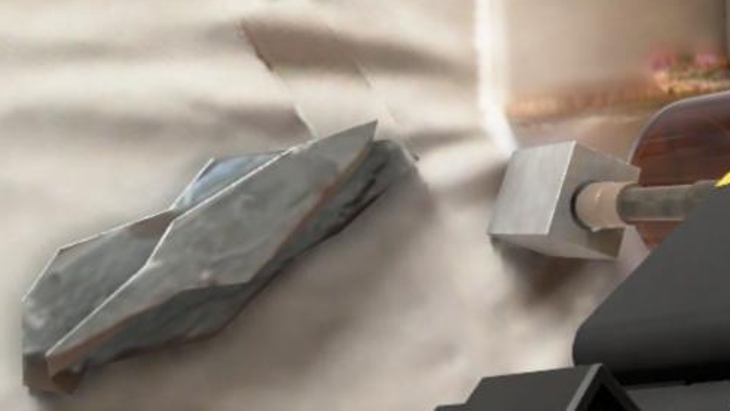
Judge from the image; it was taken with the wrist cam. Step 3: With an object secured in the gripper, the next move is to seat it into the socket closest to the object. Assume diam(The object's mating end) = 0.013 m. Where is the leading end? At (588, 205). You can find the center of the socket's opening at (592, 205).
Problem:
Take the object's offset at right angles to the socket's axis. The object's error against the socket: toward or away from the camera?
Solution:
Toward

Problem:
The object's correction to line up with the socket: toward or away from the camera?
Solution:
Away

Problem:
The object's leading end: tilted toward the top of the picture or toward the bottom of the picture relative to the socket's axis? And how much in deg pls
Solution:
up, 0.3°

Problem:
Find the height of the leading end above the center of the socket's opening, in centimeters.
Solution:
0.1 cm

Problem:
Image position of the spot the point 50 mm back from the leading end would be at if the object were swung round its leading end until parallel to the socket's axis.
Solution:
(683, 201)

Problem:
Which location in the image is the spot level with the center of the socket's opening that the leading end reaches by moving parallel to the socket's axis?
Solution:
(586, 205)

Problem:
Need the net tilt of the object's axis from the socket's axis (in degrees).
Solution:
0.3°
